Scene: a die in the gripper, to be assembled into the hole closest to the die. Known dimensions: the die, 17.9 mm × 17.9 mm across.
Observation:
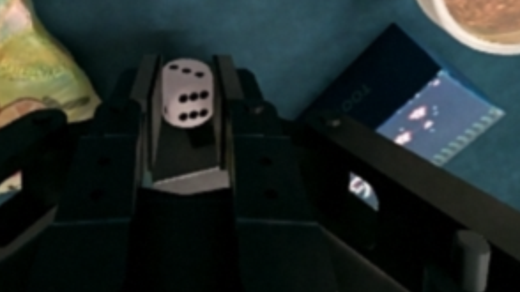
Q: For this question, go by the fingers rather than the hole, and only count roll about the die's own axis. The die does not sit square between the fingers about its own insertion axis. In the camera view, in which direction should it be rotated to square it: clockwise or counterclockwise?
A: Clockwise

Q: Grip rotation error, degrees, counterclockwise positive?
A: +18°

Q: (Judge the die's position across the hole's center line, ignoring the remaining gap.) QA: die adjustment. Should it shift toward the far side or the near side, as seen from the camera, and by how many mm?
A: Far side, 3.8 mm

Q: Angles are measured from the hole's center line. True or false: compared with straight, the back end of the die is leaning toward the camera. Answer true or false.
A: false

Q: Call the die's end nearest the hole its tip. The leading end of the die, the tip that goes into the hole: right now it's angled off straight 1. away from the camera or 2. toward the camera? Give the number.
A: 2

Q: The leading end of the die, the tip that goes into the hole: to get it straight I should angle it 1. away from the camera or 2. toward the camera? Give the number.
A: 1

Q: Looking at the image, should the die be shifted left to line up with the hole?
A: No
